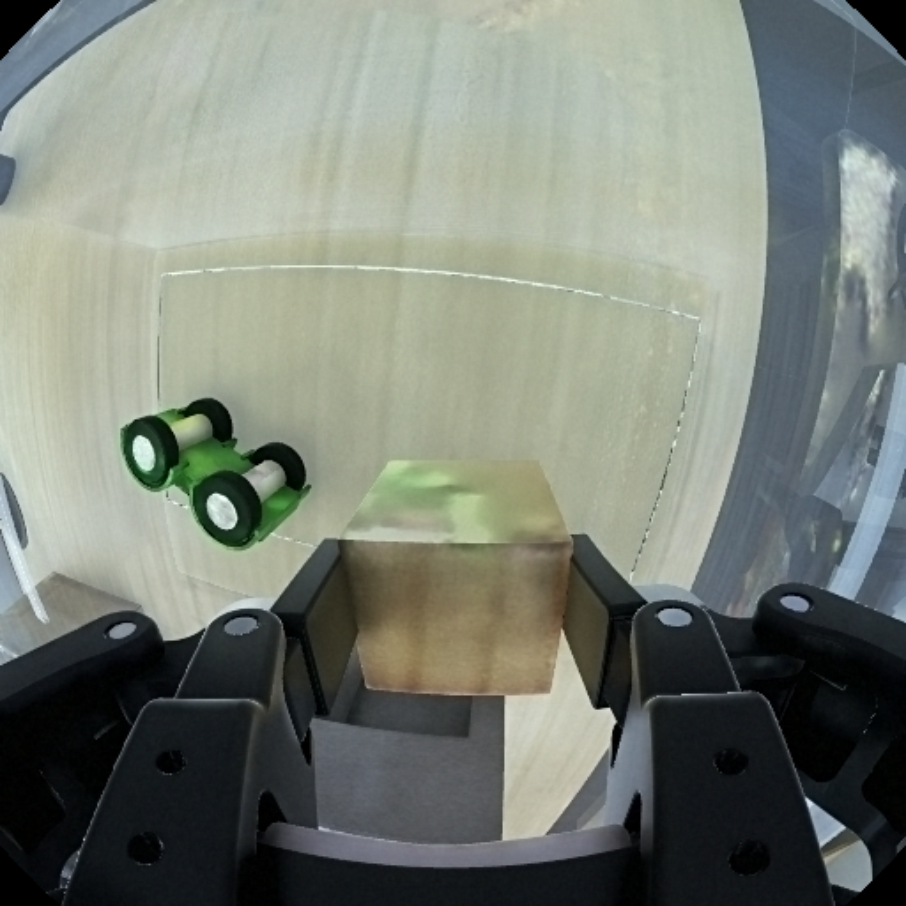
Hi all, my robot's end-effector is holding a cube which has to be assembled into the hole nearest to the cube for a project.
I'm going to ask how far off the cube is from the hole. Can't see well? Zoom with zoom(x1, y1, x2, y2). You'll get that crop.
zoom(150, 360, 610, 820)
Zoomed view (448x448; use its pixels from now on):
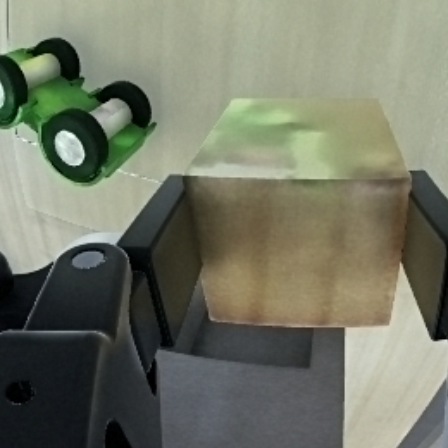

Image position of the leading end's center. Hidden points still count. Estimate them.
(303, 265)

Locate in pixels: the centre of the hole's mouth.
(246, 303)

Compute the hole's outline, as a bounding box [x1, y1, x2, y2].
[157, 253, 318, 368]

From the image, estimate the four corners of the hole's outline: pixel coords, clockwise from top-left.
(201, 253), (318, 261), (309, 368), (157, 348)

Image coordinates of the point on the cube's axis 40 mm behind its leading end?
(301, 150)

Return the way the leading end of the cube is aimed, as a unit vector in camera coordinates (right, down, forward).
[0.02, 0.96, 0.29]

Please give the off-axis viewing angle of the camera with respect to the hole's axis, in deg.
44 deg

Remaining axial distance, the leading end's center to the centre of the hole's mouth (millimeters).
24 mm

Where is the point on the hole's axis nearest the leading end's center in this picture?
(240, 254)

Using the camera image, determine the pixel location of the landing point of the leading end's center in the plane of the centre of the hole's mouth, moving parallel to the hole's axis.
(303, 314)

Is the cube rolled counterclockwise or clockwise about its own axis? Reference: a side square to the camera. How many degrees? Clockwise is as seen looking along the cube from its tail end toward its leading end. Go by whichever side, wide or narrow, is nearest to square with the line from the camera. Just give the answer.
clockwise, 3 deg

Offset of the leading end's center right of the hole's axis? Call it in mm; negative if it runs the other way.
+20

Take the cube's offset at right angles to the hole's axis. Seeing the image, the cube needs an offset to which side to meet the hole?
The left

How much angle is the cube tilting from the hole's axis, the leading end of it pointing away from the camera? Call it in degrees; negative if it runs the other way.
+1

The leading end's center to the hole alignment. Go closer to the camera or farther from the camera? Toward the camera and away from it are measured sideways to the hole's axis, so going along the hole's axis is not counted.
farther

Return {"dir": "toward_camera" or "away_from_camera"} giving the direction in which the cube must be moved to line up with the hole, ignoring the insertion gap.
{"dir": "away_from_camera"}

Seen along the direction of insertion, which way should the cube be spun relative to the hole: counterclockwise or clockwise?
It should be spun clockwise.

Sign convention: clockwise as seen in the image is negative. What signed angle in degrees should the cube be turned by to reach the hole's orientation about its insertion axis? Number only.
-2
